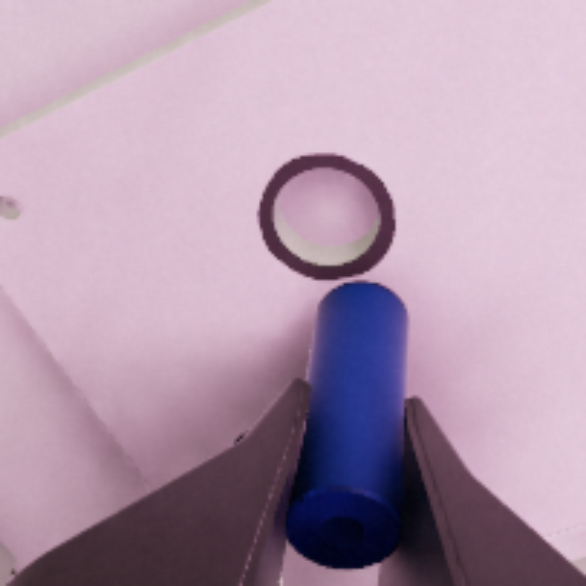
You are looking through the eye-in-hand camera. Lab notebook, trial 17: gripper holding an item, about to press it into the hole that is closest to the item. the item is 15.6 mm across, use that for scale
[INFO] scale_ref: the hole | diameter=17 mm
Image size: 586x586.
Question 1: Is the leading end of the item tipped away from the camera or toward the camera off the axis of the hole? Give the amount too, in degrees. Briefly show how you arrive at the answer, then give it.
Leading end at (362, 318)
30 mm back along its center line: (351, 436)
If it were straight, that would be at (351, 424)
The difference has a component of 12.4 px away from the camera
At about 5.61 px/mm, that's 12.4 / 5.61 = 2.2 mm
Its back end leans asin(2.2 / 30) = 4° that way, so its leading end points toward the camera
Answer: 4° toward

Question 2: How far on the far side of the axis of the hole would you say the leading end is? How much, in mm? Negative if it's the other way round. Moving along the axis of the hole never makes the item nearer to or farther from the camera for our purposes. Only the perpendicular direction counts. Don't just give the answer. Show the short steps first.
Leading end at (362, 318), hole at (326, 219)
Gap along the axis ≈ 1.7 mm
Pushed straight in, it lands at (362, 313)
Its miss has a component of 88.4 px away from the camera
Scale that way ≈ 5.46 px/mm
Offset = 88.4 / 5.46 = 16.2 mm
Answer: +16.2

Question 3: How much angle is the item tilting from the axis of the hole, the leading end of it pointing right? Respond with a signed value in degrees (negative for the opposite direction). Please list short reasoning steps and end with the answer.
Leading end at (362, 318)
30 mm back along its center line: (351, 436)
If it were straight, that would be at (351, 424)
The difference has a component of 1.8 px right
At about 6.96 px/mm, that's 1.8 / 6.96 = 0.3 mm
Its back end leans asin(0.3 / 30) = 1° that way, so its leading end points left
Answer: -1

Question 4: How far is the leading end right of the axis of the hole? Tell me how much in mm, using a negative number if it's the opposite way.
+8.1
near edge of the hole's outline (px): (332, 168)
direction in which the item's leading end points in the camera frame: [0.06, -0.62, 0.78]
